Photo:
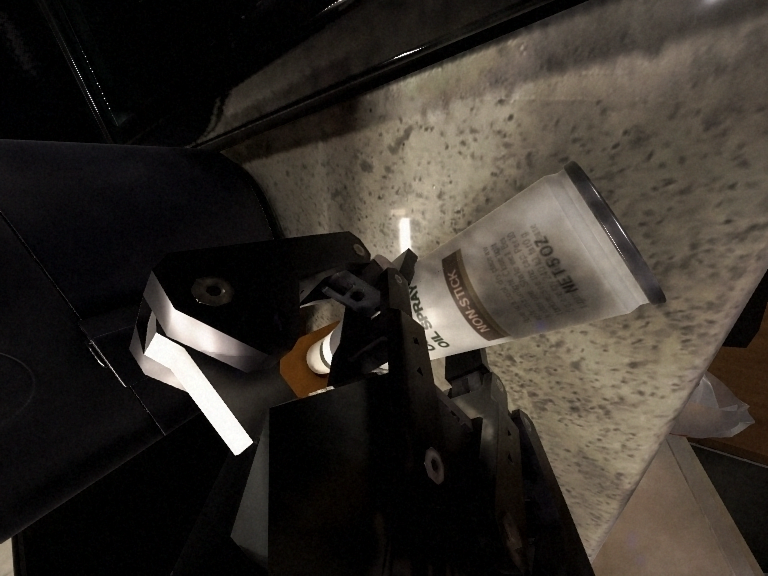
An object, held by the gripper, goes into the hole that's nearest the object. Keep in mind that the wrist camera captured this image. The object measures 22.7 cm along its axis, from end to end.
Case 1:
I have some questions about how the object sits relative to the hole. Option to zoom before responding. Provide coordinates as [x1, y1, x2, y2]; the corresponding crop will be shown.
[270, 300, 370, 400]
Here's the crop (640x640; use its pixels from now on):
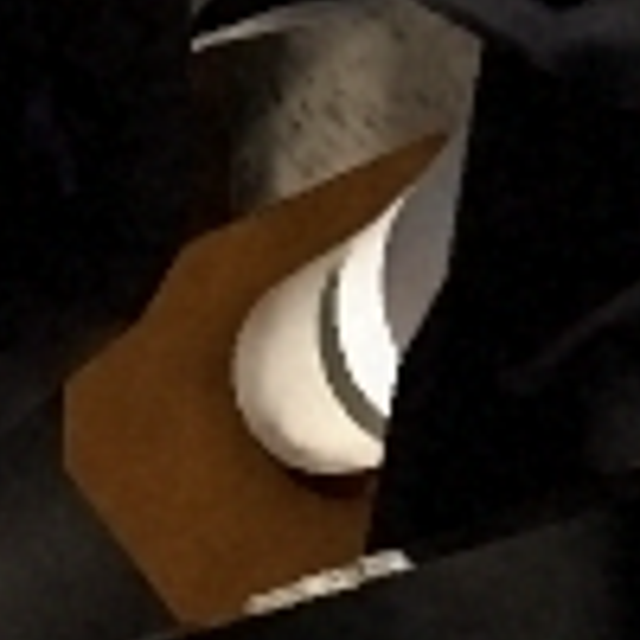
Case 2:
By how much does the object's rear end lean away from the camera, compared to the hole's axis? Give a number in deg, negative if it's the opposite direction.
-3
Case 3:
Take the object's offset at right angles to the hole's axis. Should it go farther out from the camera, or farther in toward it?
Farther out from the camera, 5.3 mm.
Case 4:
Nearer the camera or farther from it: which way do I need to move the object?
Farther from it.
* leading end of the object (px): (322, 372)
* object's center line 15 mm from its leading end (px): (363, 353)
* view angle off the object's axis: 25°
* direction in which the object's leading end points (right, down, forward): [-0.61, 0.40, 0.68]
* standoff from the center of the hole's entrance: 2.2 mm
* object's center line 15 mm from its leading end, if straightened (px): (367, 349)
